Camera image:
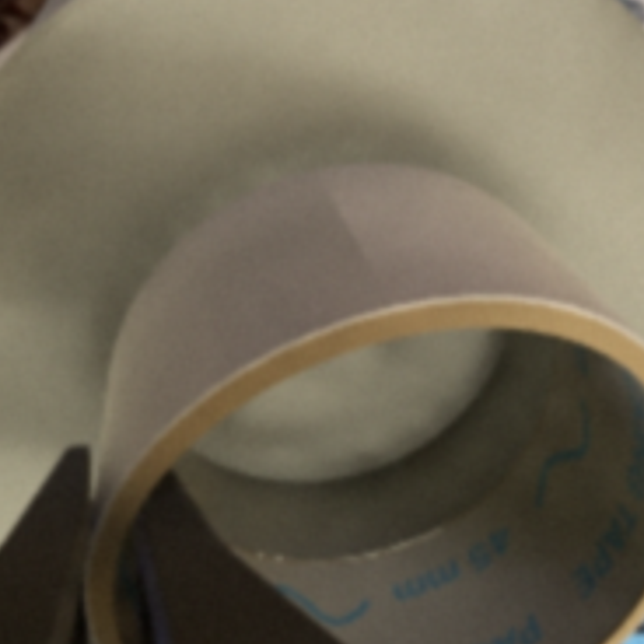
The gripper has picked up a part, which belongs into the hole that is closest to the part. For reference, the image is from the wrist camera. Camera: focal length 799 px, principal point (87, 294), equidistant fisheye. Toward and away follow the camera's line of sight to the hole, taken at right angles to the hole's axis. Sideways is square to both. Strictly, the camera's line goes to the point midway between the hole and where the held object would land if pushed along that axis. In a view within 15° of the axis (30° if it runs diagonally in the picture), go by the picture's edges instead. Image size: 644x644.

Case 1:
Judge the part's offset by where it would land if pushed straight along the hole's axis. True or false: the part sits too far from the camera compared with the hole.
False
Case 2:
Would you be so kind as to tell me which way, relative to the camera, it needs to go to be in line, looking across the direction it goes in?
Away from the camera
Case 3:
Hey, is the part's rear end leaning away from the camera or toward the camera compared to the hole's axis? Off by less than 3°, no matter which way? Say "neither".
neither
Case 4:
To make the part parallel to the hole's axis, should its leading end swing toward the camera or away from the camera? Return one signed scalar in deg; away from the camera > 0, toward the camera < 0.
-1
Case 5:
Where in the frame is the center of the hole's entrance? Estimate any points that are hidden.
(351, 394)
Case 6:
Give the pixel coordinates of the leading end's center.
(351, 400)
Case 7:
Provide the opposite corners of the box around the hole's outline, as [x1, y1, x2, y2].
[118, 169, 563, 560]
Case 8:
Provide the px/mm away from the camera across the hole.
4.4
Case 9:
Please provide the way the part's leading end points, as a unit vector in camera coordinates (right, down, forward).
[0.09, -0.43, 0.90]
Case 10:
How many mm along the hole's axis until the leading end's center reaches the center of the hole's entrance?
7.6 mm
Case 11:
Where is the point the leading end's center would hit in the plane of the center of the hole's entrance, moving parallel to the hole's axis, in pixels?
(343, 376)
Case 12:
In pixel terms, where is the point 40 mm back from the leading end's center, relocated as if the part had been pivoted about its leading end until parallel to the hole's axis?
(407, 571)
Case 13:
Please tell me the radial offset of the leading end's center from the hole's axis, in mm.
4.3 mm
